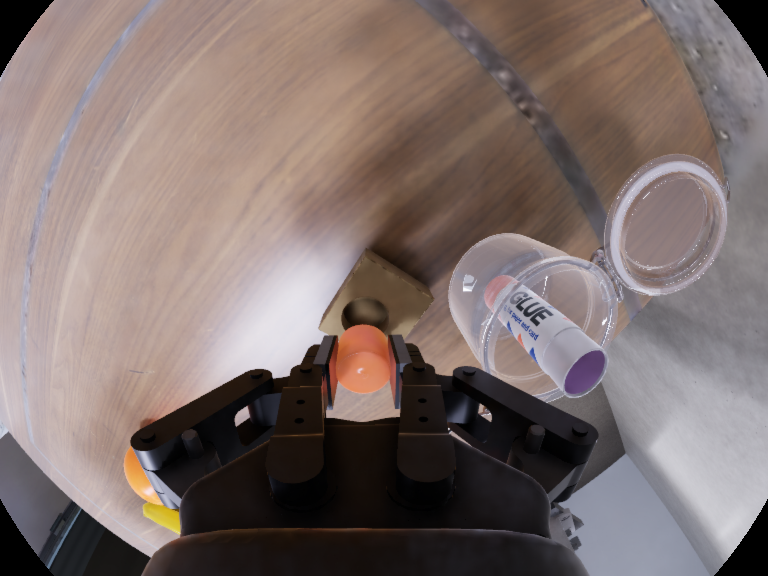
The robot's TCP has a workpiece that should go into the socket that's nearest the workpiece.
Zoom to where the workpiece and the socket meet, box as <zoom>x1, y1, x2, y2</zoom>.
<zoom>300, 270, 410, 380</zoom>
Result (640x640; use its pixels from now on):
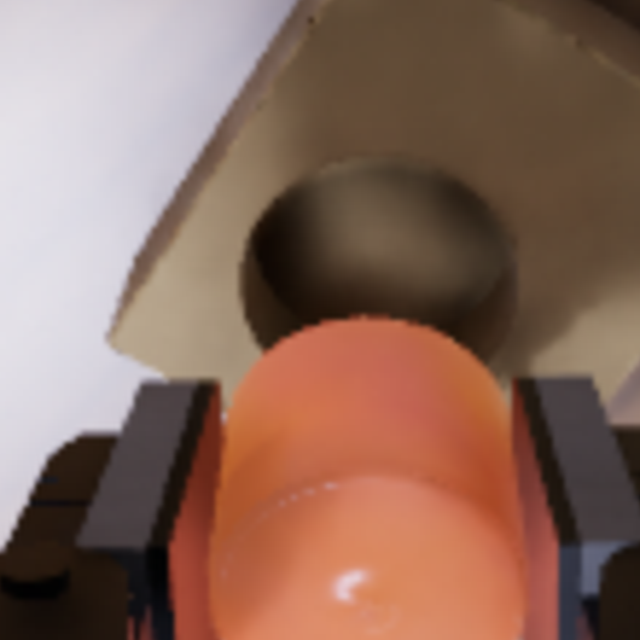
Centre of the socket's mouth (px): (378, 287)
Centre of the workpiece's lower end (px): (368, 444)
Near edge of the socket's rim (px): (383, 157)
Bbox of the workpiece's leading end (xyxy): [224, 317, 513, 561]
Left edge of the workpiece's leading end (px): (223, 440)
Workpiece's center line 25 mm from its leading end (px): (368, 604)
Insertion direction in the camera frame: [-0.05, -0.33, 0.94]
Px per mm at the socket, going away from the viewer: 9.0
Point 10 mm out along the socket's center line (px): (377, 332)
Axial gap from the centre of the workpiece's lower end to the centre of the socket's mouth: 18 mm
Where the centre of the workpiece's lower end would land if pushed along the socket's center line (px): (371, 357)
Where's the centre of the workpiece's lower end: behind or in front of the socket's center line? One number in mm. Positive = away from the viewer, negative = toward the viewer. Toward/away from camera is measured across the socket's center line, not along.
8
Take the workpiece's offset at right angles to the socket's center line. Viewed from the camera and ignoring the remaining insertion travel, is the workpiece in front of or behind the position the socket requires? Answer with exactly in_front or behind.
behind
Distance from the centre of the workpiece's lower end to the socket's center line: 8 mm
